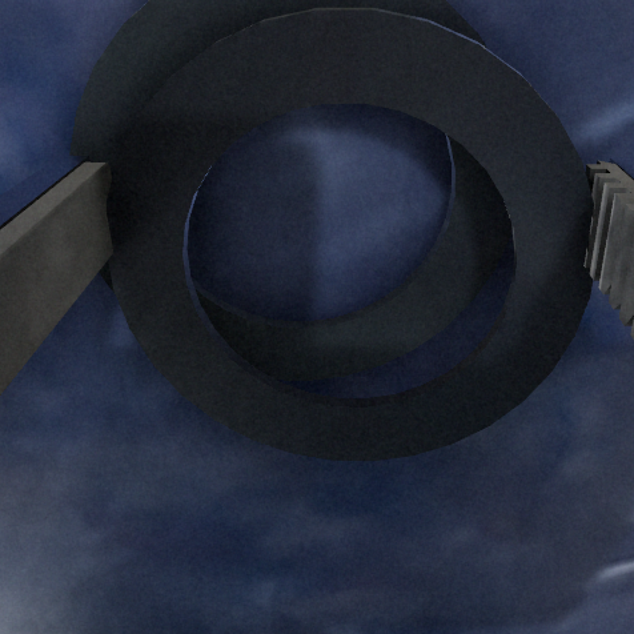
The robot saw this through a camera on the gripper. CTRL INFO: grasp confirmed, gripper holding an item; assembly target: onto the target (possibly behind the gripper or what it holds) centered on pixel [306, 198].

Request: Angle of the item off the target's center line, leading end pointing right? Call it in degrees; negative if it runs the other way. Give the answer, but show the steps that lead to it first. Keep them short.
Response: Leading end at (349, 264)
10 mm back along its center line: (344, 298)
If it were straight, that would be at (358, 300)
The difference has a component of 12.6 px left
At about 8.05 px/mm, that's 12.6 / 8.05 = 1.6 mm
Its tail end leans asin(1.6 / 10) = 9° that way, so its leading end points right
Final answer: 9
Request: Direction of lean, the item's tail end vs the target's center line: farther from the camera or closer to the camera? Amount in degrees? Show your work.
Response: Leading end at (349, 264)
10 mm back along its center line: (344, 298)
If it were straight, that would be at (358, 300)
The difference has a component of 3.9 px closer to the camera
At about 6.98 px/mm, that's 3.9 / 6.98 = 0.6 mm
Its tail end leans asin(0.6 / 10) = 3° that way, so its leading end points farther from the camera
Final answer: Closer, 3°
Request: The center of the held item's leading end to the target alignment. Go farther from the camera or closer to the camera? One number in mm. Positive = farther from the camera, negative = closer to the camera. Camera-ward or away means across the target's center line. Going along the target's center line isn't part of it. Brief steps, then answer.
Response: Leading end at (349, 264), target at (306, 198)
Gap along the axis ≈ 11.4 mm
Pushed straight on, it lands at (341, 230)
Its miss has a component of 38.5 px farther from the camera
Scale that way ≈ 6.33 px/mm
Offset = 38.5 / 6.33 = 6.1 mm
Final answer: -6.1
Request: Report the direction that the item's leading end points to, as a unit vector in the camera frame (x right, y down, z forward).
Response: [0.04, -0.49, 0.87]
